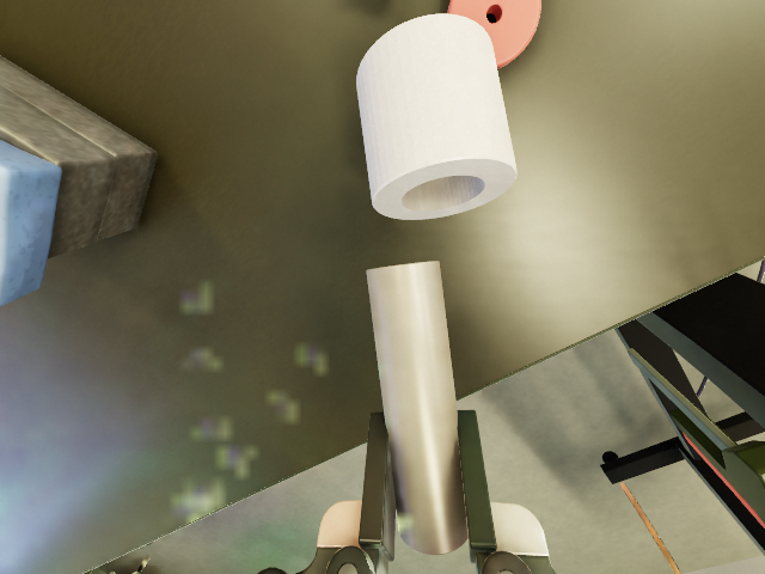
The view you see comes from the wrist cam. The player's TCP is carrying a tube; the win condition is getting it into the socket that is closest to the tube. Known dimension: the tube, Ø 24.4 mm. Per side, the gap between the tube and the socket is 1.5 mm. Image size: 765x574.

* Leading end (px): [402, 265]
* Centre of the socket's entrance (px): [442, 195]
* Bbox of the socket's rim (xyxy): [401, 175, 484, 211]
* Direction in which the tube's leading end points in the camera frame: [-0.12, -0.99, -0.02]
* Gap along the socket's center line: 20.8 mm
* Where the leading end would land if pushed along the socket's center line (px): [394, 206]
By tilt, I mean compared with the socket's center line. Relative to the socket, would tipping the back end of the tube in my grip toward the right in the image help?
Yes
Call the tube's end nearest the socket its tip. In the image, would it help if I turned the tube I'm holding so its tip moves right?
No
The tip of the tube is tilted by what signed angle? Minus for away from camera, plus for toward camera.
+9°
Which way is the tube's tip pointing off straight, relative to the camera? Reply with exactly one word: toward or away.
toward
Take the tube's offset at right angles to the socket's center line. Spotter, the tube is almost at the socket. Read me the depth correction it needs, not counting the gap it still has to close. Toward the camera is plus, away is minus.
+1.8 mm
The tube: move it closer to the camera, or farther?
Closer
